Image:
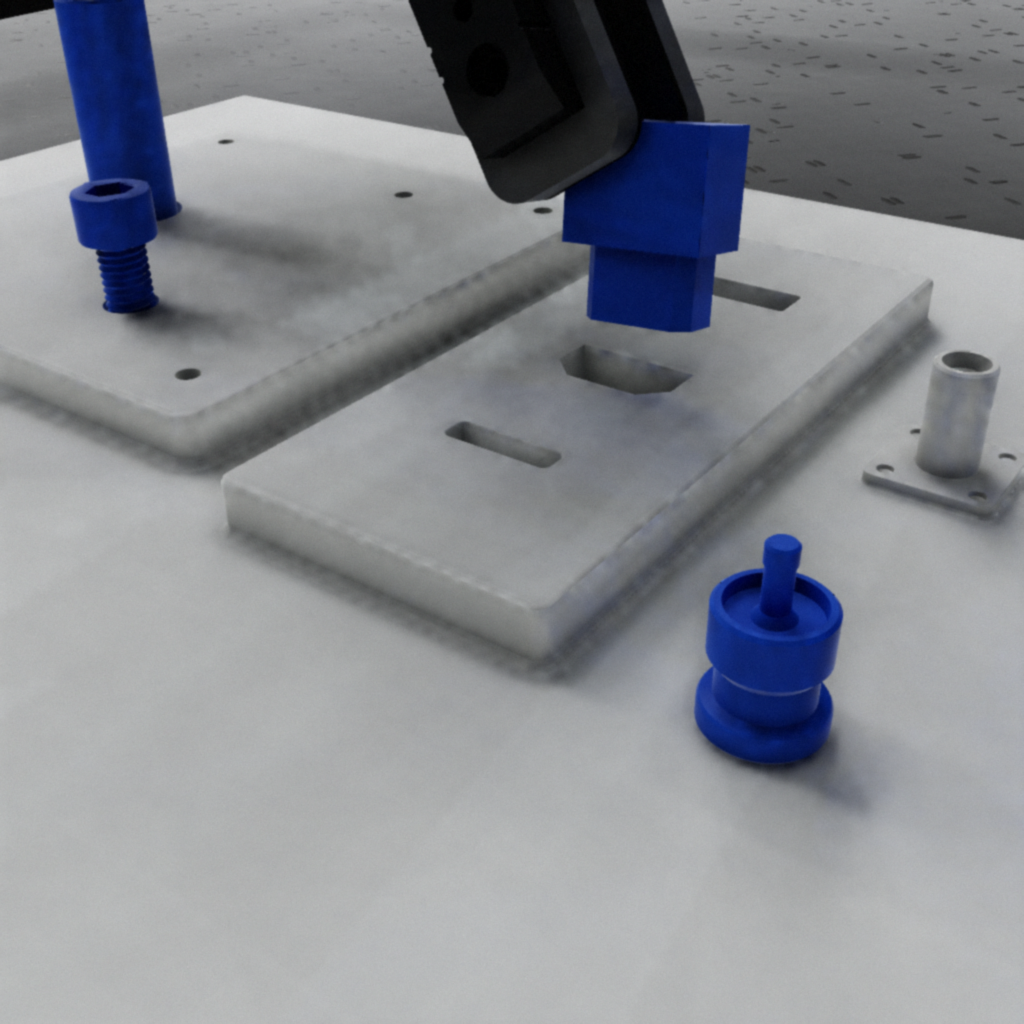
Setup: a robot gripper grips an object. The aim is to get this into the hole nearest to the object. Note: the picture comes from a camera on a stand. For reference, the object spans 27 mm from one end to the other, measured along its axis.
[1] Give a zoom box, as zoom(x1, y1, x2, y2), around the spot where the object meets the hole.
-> zoom(410, 40, 810, 440)
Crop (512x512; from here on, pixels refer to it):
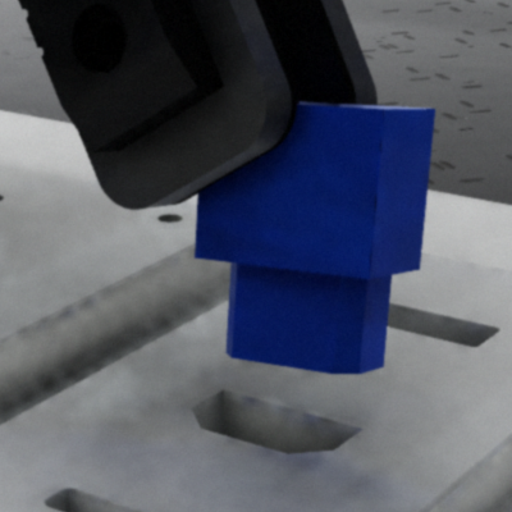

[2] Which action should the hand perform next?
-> Tilt the object's upper end 13° closer to the camera, pivoting on its leading end. Shift the object 3.1 mm left and 1.9 mm farther from the camera. Then push it straight in.
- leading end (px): (299, 361)
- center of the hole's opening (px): (268, 423)
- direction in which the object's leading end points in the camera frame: [-0.04, 0.94, 0.33]

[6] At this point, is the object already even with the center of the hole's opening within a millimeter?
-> no
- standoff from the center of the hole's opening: 8.4 mm
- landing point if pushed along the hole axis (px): (295, 431)
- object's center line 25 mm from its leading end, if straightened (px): (310, 129)
